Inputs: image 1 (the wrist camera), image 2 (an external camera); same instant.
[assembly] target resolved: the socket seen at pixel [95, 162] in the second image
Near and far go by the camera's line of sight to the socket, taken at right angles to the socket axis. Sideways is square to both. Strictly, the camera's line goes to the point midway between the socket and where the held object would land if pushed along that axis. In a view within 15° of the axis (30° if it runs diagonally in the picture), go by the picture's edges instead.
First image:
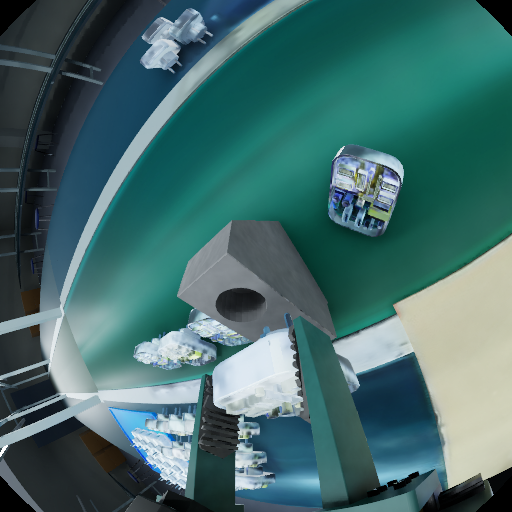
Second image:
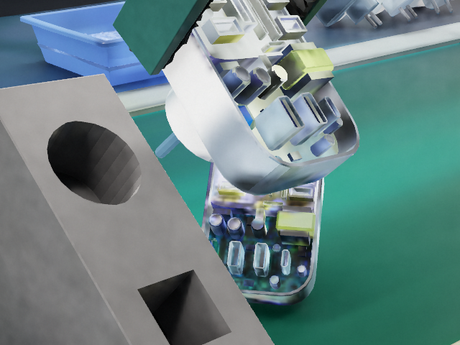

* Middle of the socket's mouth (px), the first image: [241, 306]
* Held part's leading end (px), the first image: [276, 320]
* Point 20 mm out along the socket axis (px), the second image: [116, 131]
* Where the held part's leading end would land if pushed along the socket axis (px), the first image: [274, 301]
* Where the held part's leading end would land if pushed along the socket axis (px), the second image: [154, 178]
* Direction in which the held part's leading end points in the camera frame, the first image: [-0.13, -0.59, 0.79]

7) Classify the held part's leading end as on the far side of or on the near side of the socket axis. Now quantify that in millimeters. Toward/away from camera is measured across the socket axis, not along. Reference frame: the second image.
Far side, 12 mm
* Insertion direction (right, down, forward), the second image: [-0.50, 0.58, 0.65]

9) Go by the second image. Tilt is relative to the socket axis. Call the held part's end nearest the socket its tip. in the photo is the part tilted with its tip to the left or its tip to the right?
left

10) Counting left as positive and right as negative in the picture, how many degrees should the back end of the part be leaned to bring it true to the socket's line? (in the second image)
6°
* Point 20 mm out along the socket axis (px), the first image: [240, 327]
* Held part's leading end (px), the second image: [175, 151]
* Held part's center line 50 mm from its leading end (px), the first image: [291, 386]
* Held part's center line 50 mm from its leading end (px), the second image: [252, 77]
